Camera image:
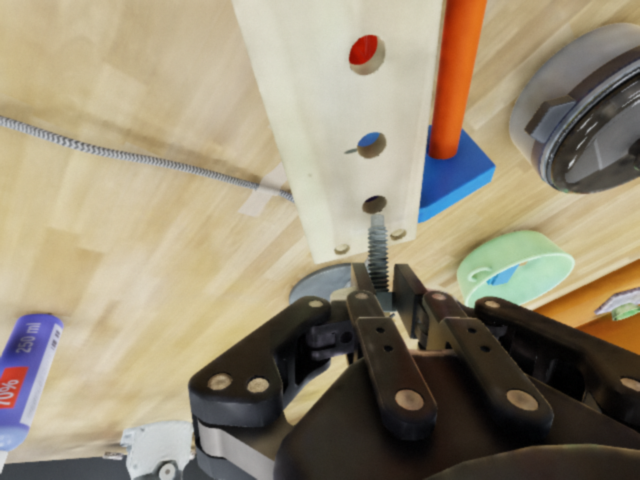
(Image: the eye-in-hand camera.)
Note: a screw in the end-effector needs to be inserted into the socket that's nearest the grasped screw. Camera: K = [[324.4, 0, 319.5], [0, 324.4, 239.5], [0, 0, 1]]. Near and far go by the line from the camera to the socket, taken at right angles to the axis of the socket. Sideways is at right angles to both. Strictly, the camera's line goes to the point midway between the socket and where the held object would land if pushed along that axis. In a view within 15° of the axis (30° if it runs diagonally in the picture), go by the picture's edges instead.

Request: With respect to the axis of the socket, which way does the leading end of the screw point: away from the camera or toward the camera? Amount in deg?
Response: 25.1 degrees toward

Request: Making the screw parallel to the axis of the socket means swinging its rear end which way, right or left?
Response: right

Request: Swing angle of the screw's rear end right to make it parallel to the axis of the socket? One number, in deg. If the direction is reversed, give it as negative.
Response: 20.9
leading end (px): (377, 215)
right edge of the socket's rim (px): (386, 200)
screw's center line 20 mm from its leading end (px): (378, 251)
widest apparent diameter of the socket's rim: 25 px
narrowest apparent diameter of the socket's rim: 16 px
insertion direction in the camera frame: [-0.19, -0.75, 0.63]
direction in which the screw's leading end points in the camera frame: [0.01, -0.99, 0.17]
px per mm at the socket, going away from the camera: 1.2
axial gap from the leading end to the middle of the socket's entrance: 8 mm
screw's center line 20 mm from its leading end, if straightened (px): (389, 243)
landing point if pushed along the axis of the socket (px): (373, 205)
